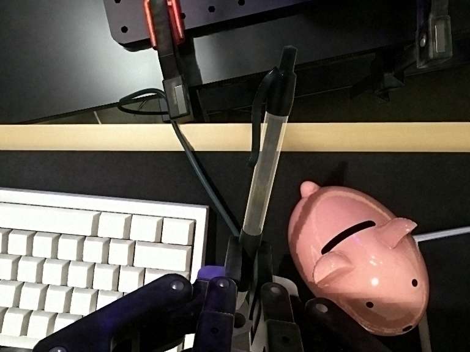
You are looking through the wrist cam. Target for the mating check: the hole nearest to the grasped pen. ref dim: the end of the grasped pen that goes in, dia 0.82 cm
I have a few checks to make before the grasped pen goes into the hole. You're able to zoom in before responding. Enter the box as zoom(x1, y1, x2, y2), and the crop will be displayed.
zoom(180, 222, 310, 352)
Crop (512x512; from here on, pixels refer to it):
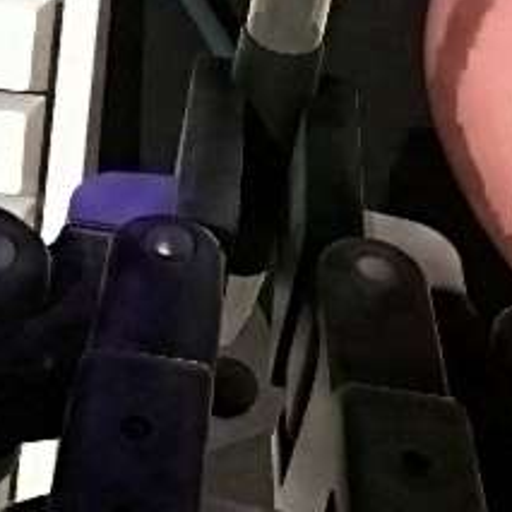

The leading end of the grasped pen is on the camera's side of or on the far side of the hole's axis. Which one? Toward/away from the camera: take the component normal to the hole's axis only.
Camera's side

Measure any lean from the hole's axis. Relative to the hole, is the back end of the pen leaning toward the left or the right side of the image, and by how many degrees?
Toward the right side, 5 degrees

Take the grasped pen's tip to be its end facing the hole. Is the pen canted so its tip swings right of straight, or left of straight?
Left

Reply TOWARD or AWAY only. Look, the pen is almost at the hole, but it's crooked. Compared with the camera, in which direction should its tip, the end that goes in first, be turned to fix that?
AWAY

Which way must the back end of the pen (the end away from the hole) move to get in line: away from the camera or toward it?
Toward it
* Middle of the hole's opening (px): [224, 386]
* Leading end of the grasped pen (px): [221, 335]
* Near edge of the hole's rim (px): [221, 418]
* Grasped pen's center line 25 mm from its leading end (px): [247, 206]
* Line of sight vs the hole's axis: 33°
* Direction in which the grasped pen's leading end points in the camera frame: [-0.15, 0.88, 0.46]
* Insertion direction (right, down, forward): [-0.05, 0.82, 0.58]

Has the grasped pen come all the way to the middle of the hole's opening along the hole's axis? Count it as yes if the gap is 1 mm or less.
No
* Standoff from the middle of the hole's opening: 2.5 cm
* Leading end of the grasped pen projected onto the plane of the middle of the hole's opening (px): [212, 434]
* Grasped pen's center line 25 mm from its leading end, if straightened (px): [231, 223]
